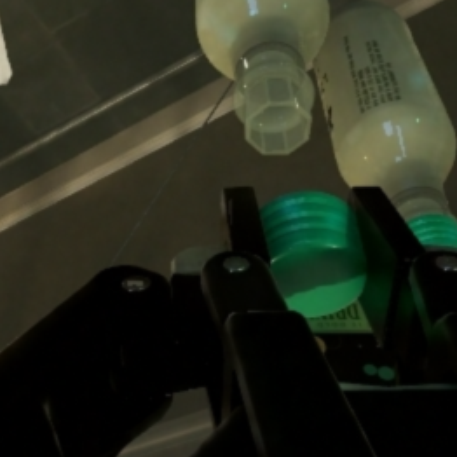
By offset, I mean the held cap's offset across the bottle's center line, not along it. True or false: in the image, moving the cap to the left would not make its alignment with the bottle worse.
True
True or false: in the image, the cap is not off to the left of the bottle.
True
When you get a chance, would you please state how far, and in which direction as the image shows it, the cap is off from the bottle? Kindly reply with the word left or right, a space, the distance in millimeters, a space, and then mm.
right 2.0 mm
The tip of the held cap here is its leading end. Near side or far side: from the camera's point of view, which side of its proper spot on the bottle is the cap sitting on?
Near side
